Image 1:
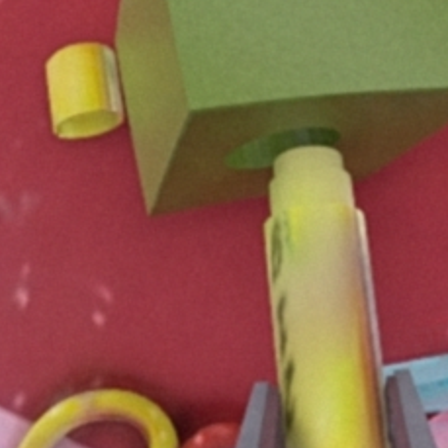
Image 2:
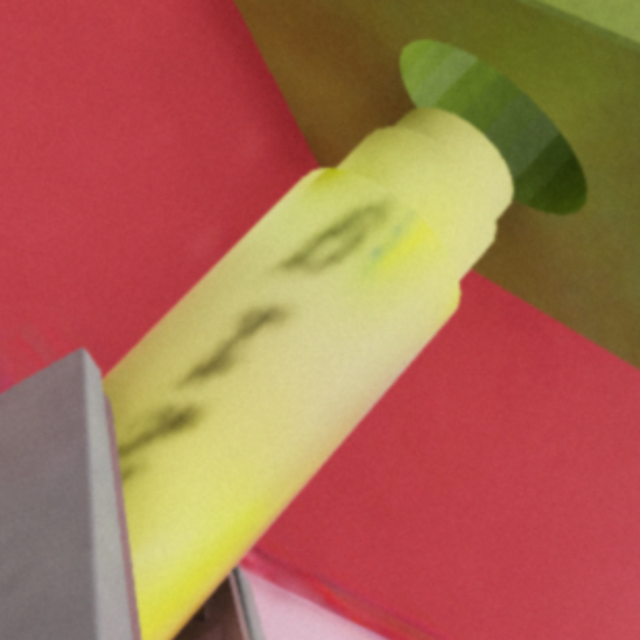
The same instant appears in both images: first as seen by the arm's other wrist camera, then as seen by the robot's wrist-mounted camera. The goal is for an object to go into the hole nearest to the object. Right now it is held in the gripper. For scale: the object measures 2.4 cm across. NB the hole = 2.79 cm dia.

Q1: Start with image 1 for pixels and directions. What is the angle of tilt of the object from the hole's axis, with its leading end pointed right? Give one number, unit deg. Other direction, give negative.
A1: +7.1
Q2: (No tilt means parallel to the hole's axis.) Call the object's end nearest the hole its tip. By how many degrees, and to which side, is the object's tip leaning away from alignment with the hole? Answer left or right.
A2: 7.1 degrees, right
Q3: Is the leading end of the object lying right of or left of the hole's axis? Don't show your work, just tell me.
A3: Right
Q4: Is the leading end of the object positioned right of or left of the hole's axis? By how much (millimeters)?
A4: Right, 5 mm
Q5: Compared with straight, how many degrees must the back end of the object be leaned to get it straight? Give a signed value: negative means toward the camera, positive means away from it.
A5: +11.9°
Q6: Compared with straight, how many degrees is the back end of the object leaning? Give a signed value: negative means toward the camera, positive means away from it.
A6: -11.9°
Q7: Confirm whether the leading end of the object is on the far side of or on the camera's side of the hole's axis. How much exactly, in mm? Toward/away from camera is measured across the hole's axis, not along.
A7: Far side, 9 mm
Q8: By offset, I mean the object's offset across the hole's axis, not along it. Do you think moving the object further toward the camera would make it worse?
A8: No
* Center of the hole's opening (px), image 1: (282, 149)
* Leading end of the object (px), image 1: (307, 161)
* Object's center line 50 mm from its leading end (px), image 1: (328, 358)
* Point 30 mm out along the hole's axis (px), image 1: (312, 270)
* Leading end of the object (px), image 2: (454, 163)
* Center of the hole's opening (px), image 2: (490, 129)
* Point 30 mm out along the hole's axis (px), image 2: (320, 311)
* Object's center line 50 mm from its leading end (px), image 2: (193, 444)
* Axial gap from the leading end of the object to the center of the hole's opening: 2 mm
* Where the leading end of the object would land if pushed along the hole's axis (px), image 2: (466, 150)
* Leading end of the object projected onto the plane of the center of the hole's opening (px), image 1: (305, 153)
